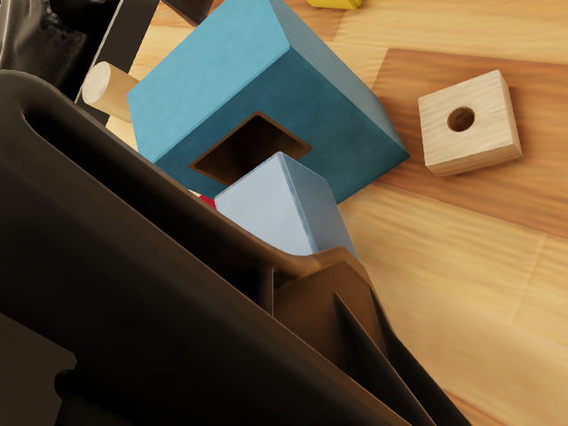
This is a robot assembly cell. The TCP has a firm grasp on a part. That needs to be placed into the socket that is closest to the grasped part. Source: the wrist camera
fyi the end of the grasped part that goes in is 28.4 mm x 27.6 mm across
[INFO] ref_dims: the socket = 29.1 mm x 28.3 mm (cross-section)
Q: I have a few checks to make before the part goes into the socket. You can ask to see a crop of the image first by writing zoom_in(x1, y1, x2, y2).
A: zoom_in(150, 90, 370, 310)
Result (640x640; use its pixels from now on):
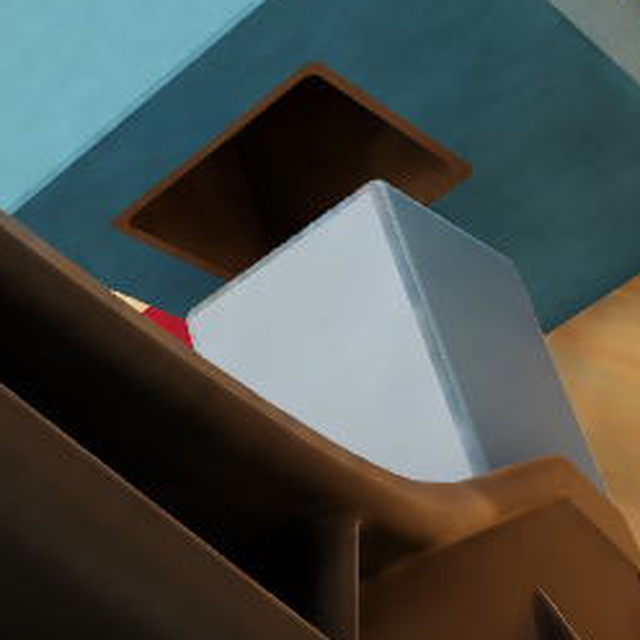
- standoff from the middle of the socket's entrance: 0.0125 m
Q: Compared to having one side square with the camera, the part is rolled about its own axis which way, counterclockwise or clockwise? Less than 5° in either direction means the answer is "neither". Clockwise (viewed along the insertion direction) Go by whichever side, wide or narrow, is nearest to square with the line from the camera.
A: counterclockwise
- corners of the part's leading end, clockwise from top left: (179,310), (374,169), (515,258), (335,377)
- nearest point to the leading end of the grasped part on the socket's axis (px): (328,282)
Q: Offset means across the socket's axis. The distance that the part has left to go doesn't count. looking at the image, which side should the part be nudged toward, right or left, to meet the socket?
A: left
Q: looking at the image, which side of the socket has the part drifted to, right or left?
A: right
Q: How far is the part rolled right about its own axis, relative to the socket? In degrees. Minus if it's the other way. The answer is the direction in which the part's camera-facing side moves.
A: 0
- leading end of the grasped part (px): (352,283)
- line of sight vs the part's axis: 57°
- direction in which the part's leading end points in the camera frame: [-0.28, -0.82, 0.49]
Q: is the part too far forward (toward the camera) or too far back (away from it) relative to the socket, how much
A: too far back, 2.0 mm
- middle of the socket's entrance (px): (298,196)
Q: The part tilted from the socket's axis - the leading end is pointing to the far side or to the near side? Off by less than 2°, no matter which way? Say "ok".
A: ok
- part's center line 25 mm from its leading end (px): (417,476)
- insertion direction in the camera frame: [-0.30, -0.81, 0.50]
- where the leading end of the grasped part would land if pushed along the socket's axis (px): (321,199)
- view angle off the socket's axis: 53°
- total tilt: 1°
